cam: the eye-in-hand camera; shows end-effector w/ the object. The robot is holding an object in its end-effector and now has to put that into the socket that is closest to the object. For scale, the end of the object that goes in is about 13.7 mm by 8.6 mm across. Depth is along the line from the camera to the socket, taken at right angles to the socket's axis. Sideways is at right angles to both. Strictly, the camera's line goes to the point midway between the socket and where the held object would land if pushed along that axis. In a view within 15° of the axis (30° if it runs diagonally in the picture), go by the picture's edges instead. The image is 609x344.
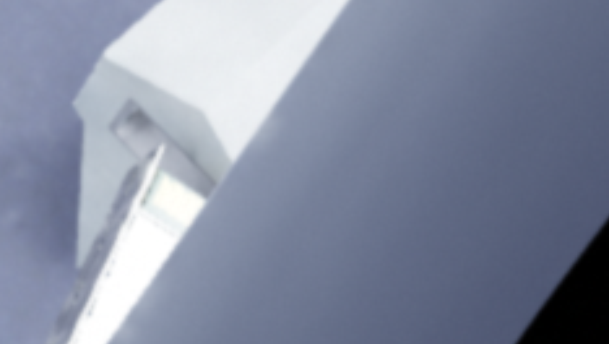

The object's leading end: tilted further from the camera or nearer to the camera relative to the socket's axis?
further
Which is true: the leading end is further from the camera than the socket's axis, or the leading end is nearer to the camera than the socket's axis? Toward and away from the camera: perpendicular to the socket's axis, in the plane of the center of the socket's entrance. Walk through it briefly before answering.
Leading end at (192, 182), socket at (164, 159)
Gap along the axis ≈ 3.3 mm
Pushed straight in, it lands at (209, 165)
Its miss has a component of 28.4 px nearer to the camera
Scale that way ≈ 3.62 px/mm
Offset = 28.4 / 3.62 = 7.8 mm
=> nearer
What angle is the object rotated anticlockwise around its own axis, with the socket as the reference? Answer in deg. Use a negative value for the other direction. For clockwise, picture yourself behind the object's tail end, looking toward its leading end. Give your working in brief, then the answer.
Across its leading end, its midline runs from (146, 151) to (237, 212)
Matched to the socket, that would run from (142, 154) to (240, 209)
So it's rolled about 8° clockwise
=> -8
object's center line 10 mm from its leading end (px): (163, 246)
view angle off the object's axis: 56°
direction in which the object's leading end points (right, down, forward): [0.38, -0.75, 0.55]
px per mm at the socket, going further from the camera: 3.5
